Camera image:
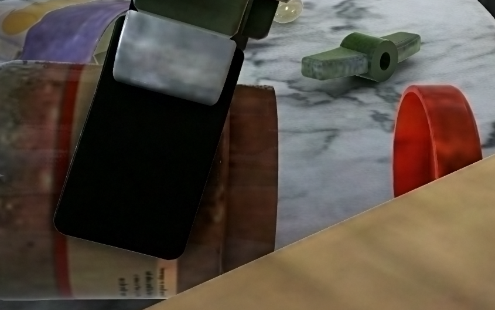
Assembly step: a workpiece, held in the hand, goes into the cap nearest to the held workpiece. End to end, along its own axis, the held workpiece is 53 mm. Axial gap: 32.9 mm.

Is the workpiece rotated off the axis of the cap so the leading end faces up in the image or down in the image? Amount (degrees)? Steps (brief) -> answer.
Leading end at [268, 184]
30 mm back along its center line: [112, 181]
If it were straight, that would be at [112, 189]
The difference has a component of 8.2 px up in the image
At about 5.21 px/mm, that's 8.2 / 5.21 = 1.6 mm
Its rear end leans asin(1.6 / 30) = 3° that way, so its leading end points down in the image
=> down, 3°

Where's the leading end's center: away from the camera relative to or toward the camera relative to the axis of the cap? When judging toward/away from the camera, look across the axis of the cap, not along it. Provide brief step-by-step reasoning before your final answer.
Leading end at [268, 184], cap at [412, 181]
Gap along the axis ≈ 32.9 mm
Pushed straight in, it lands at [428, 178]
Its miss has a component of 16.1 px toward the camera
Scale that way ≈ 1.12 px/mm
Offset = 16.1 / 1.12 = 14.4 mm
=> toward

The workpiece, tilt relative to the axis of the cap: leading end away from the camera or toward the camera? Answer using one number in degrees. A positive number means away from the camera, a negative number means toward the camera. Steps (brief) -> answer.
If it were straight, the workpiece would be seen about 86° from end-on
It's seen about 85° from end-on
Its rear end leans 86 - 85 = 1° toward the camera, so its leading end points away from the camera
=> 1

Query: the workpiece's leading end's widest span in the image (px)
200 px

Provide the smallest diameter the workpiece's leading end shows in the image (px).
17 px

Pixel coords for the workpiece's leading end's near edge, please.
[278, 183]

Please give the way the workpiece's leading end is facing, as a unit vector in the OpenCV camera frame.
[0.98, 0.03, 0.20]

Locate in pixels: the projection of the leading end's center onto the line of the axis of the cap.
[264, 187]
